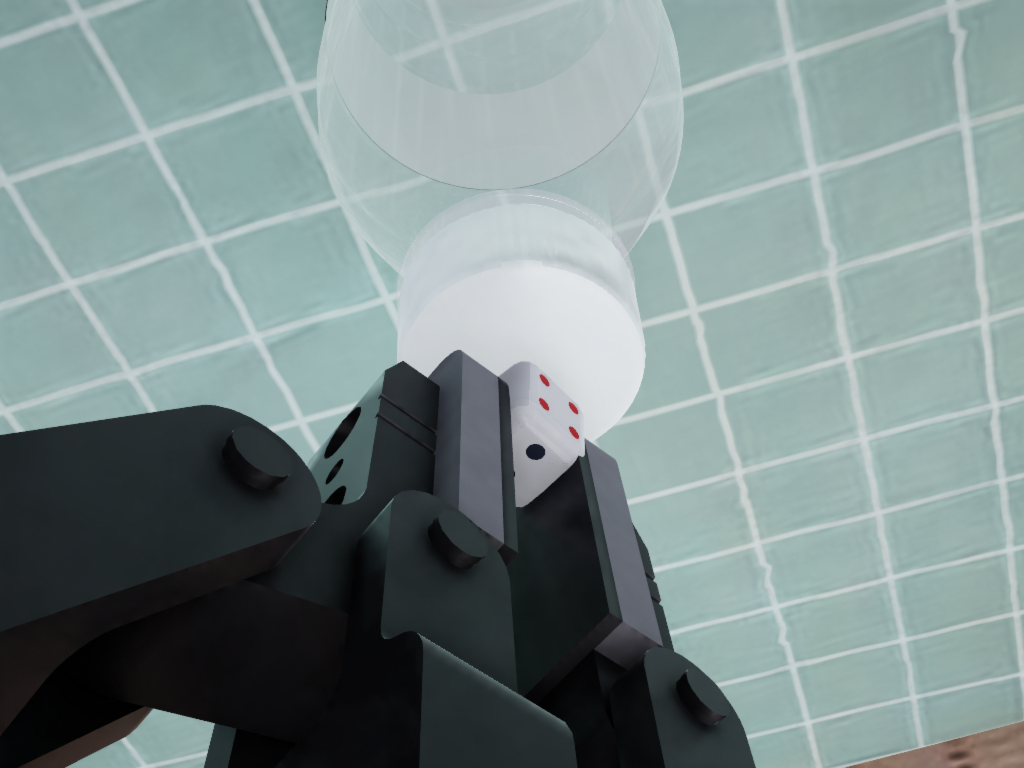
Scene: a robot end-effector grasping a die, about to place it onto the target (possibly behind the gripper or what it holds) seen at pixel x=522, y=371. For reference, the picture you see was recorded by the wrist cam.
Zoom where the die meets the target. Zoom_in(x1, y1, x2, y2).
zoom_in(260, 150, 760, 650)
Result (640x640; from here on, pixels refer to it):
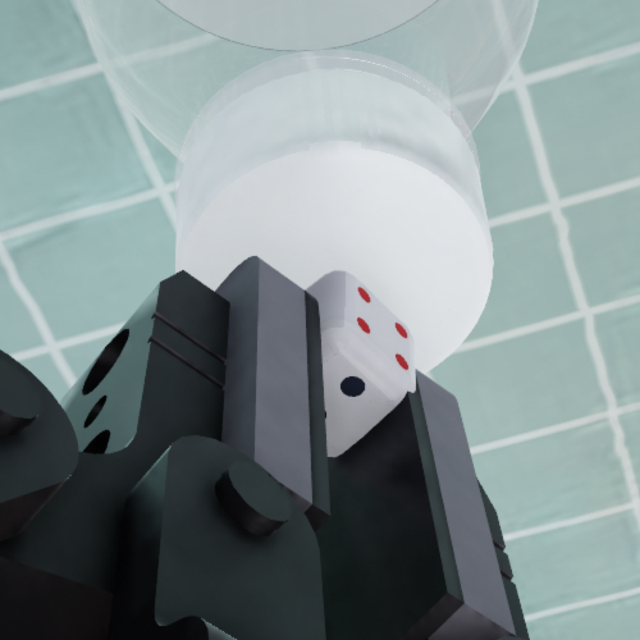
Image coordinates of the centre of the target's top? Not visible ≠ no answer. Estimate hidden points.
(335, 283)
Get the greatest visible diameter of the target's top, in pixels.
318 px
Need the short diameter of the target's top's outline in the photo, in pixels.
257 px
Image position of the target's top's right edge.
(494, 270)
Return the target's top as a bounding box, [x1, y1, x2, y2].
[177, 147, 494, 404]
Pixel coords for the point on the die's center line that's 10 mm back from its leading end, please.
(333, 391)
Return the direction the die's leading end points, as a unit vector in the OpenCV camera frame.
[0.03, -0.53, 0.85]
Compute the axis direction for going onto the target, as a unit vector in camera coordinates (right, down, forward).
[-0.04, -0.59, 0.81]
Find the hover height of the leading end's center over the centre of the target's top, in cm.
0.39 cm
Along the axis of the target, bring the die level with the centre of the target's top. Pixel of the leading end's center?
(334, 303)
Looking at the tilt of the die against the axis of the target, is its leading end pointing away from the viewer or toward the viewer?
Away
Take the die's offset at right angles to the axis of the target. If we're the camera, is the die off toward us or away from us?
away from us
